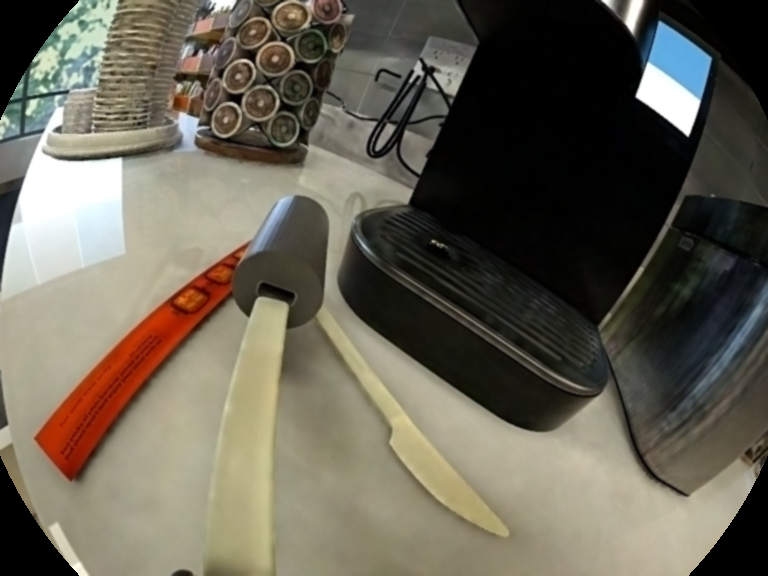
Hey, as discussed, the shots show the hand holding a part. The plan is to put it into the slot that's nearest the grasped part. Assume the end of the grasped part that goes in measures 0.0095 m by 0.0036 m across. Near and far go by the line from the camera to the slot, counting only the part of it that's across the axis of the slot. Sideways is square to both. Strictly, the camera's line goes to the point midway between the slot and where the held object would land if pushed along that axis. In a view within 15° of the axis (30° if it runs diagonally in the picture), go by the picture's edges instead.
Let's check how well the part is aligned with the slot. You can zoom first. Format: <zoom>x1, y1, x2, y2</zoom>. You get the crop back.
<zoom>190, 240, 370, 420</zoom>
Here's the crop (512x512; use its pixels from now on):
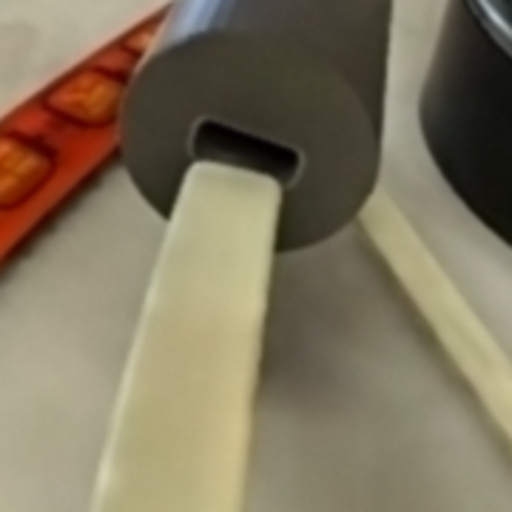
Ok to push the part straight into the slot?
Not yet. Swing the part's tail end 5 deg away from the viewer, pivoting on its leading end. Turn it 7 deg clockwise, as seen from its tail end. Then slide it straight in.
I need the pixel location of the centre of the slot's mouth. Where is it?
(245, 154)
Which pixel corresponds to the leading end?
(236, 176)
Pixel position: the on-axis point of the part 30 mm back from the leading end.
(184, 416)
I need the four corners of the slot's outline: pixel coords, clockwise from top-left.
(200, 116), (303, 152), (288, 189), (188, 155)
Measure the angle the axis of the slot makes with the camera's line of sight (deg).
38 deg
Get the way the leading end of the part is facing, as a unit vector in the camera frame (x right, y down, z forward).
[-0.18, -0.50, 0.85]
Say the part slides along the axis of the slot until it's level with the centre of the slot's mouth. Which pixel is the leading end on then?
(242, 152)
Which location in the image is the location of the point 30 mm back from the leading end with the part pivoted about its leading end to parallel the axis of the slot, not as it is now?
(173, 437)
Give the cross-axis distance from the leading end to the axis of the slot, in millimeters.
0.3 mm
